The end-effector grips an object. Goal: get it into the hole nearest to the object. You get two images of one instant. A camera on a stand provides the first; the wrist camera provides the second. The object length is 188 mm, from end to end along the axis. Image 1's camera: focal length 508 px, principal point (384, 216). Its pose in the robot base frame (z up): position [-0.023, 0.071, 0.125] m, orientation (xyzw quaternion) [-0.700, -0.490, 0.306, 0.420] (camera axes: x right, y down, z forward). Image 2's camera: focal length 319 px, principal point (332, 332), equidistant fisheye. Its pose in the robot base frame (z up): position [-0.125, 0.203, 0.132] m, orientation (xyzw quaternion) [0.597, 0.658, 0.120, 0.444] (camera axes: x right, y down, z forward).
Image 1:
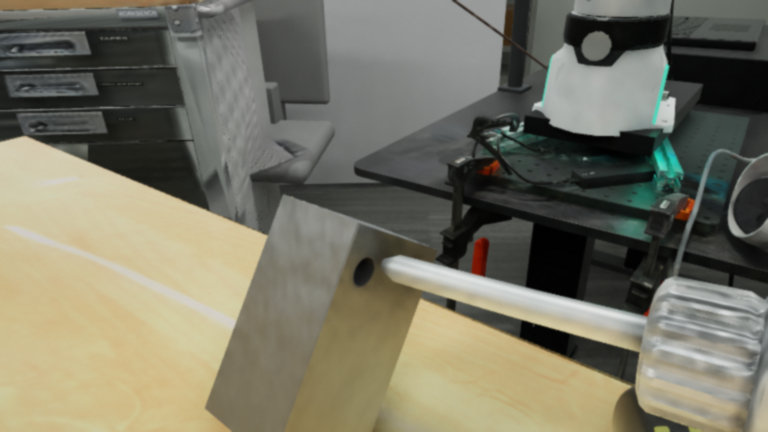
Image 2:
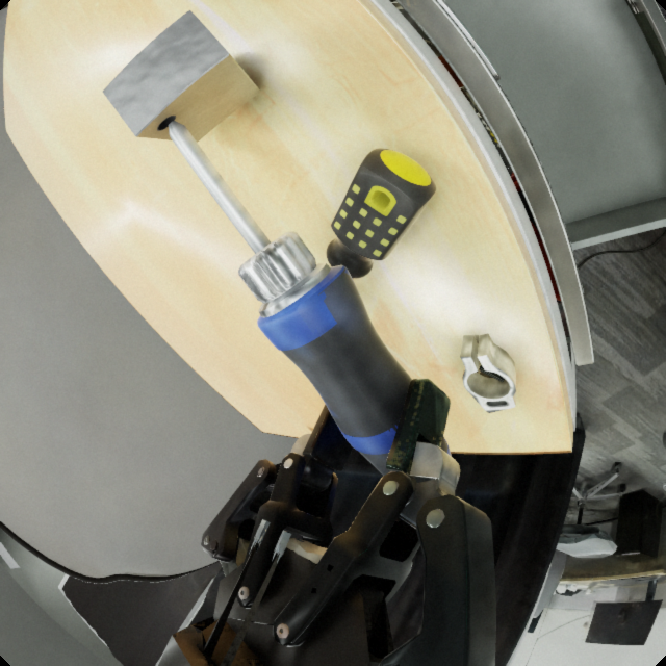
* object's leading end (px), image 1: (384, 264)
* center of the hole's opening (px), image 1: (364, 271)
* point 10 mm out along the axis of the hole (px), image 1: (397, 286)
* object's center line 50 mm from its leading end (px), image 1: (603, 326)
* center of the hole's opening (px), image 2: (166, 123)
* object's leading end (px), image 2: (172, 123)
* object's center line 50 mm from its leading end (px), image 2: (247, 233)
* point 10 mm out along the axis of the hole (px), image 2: (181, 141)
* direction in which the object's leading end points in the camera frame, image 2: [-0.54, -0.77, -0.33]
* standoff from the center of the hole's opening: 3 mm
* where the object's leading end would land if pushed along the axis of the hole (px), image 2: (167, 117)
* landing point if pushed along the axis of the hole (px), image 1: (374, 260)

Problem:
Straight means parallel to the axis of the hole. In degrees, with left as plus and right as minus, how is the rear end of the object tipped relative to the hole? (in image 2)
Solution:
+3°

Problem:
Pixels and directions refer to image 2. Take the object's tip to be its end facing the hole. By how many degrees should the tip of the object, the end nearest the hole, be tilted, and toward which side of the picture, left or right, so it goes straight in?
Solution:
3° to the left

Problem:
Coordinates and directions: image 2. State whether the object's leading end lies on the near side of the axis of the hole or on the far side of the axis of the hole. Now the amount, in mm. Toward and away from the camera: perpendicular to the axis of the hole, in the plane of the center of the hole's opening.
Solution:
near side, 4 mm

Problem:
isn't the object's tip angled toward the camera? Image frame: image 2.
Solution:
no

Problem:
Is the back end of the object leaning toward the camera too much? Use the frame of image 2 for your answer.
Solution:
Yes

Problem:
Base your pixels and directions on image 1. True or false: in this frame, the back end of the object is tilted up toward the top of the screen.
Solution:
True

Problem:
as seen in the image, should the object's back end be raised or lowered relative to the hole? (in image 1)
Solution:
it should be lowered.
